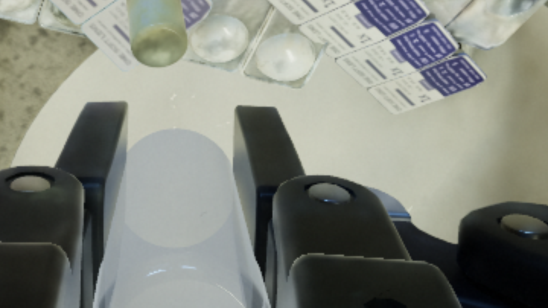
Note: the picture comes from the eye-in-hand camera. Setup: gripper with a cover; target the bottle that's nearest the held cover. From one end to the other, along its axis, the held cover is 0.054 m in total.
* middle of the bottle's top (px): (160, 48)
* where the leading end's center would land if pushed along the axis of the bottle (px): (160, 67)
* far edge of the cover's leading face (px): (181, 248)
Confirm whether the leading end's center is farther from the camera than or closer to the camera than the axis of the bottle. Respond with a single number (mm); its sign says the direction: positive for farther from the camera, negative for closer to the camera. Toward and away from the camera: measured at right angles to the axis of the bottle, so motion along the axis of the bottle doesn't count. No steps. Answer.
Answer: 5
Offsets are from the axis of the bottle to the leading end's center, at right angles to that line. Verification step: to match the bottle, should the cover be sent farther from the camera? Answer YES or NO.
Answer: NO
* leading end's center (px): (175, 188)
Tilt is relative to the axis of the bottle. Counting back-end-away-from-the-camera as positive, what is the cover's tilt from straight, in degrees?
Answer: -32 degrees
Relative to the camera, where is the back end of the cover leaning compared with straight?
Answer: Toward the camera
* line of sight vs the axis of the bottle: 39°
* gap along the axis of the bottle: 33 mm
